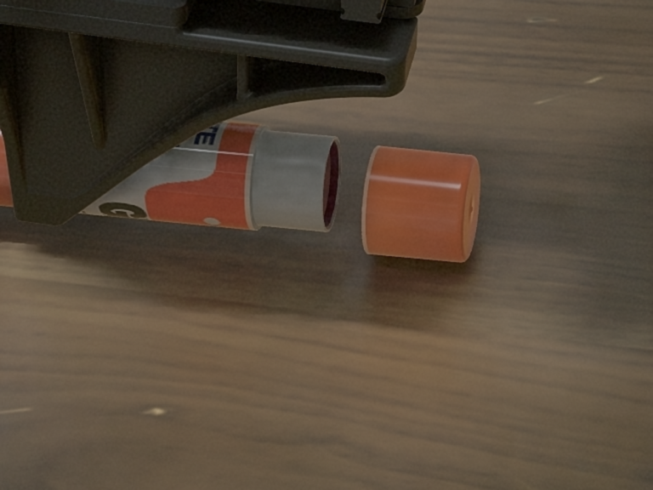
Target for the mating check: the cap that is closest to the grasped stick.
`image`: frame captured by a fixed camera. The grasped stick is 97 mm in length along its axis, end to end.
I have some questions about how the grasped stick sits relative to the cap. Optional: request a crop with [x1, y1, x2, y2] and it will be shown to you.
[90, 0, 460, 370]
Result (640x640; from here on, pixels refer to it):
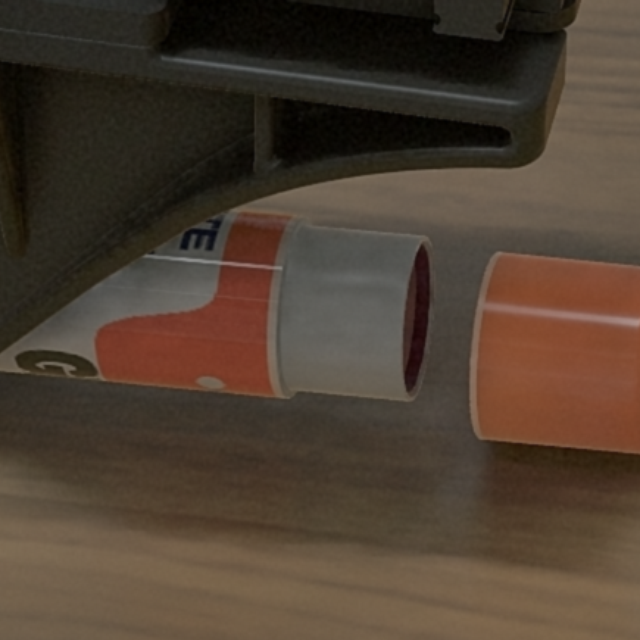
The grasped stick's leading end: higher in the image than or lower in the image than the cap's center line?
higher
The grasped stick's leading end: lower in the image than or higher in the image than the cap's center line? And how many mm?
higher, 3 mm
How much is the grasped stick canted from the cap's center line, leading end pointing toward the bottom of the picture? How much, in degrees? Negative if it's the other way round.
0
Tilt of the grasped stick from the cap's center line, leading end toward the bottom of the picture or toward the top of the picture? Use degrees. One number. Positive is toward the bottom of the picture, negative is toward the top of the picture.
0
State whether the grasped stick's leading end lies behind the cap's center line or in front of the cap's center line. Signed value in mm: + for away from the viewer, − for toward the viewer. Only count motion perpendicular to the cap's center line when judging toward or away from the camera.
-4
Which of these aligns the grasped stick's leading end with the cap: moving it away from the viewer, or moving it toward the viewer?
away
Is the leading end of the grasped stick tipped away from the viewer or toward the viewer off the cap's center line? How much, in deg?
away, 1 degree
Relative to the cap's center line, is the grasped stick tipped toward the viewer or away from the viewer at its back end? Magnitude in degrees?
toward, 1 degree
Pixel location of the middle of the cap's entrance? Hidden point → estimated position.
[488, 345]
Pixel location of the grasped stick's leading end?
[419, 318]
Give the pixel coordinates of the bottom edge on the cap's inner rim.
[480, 432]
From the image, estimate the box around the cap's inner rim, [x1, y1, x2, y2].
[470, 259, 506, 431]
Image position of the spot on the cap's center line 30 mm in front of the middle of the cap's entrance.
[288, 326]
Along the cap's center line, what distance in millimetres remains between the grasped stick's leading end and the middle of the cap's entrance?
10 mm
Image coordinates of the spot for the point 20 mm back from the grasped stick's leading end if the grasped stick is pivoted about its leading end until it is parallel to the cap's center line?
[285, 306]
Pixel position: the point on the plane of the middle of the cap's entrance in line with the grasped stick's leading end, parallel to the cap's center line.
[485, 325]
